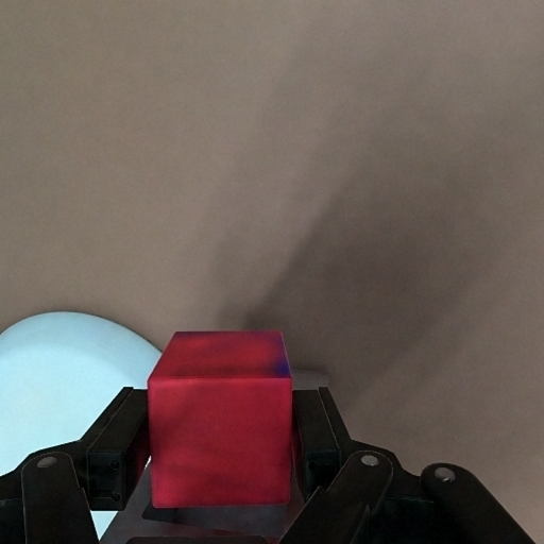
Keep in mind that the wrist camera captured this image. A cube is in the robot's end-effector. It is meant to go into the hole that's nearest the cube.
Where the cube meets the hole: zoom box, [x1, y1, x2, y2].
[100, 234, 410, 544]
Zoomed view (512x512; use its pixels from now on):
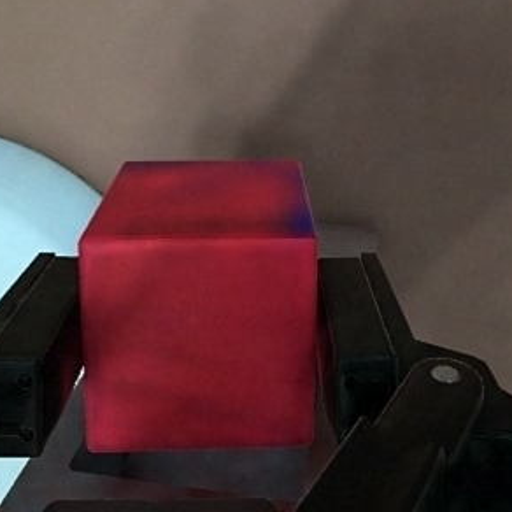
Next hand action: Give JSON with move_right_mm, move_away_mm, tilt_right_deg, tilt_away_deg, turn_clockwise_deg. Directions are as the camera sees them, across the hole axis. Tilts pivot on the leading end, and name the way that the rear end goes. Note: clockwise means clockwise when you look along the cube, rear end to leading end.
{"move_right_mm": 1.0, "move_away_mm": 0.0, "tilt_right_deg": -2, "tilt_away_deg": -5, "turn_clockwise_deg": 12}
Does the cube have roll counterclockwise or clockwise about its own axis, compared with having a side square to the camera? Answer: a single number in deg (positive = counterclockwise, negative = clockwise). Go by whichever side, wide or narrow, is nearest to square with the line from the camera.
-3.8
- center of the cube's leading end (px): (208, 378)
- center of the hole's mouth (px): (212, 394)
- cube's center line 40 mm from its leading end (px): (206, 229)
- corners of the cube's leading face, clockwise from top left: (128, 324), (297, 321), (314, 450), (85, 457)
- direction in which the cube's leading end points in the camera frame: [-0.01, 0.98, 0.17]
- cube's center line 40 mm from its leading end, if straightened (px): (202, 235)
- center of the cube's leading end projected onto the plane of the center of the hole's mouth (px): (208, 394)
